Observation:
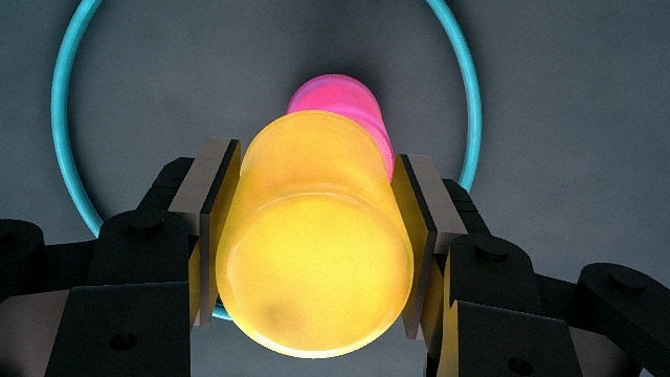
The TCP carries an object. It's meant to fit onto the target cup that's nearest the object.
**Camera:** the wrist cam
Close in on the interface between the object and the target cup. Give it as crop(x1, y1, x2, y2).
crop(180, 10, 470, 300)
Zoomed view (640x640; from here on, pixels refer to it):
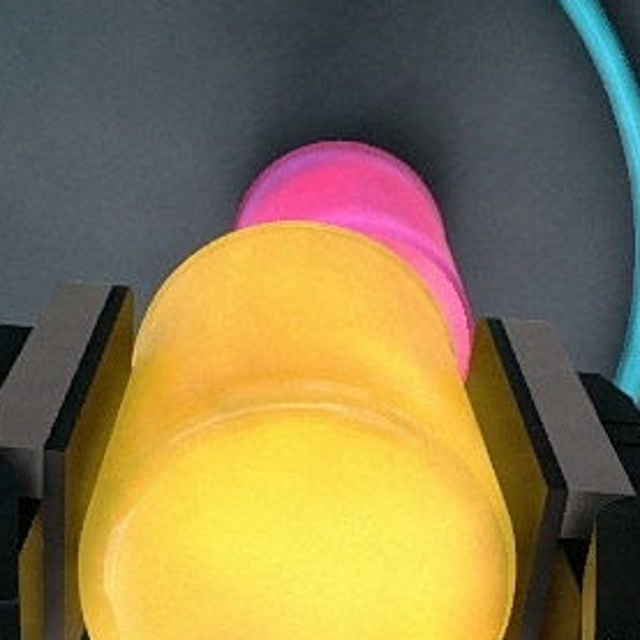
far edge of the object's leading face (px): (307, 527)

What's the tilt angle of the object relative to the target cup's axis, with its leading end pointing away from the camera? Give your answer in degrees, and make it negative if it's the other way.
0
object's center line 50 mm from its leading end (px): (298, 587)
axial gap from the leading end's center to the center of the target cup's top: 1 mm
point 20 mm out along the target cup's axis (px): (362, 406)

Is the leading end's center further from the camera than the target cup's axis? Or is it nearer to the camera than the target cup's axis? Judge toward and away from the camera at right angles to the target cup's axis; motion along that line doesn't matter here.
further
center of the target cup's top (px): (353, 348)
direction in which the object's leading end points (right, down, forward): [-0.04, -0.33, 0.94]
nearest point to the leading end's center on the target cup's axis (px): (354, 351)
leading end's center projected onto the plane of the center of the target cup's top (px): (295, 377)
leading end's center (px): (295, 380)
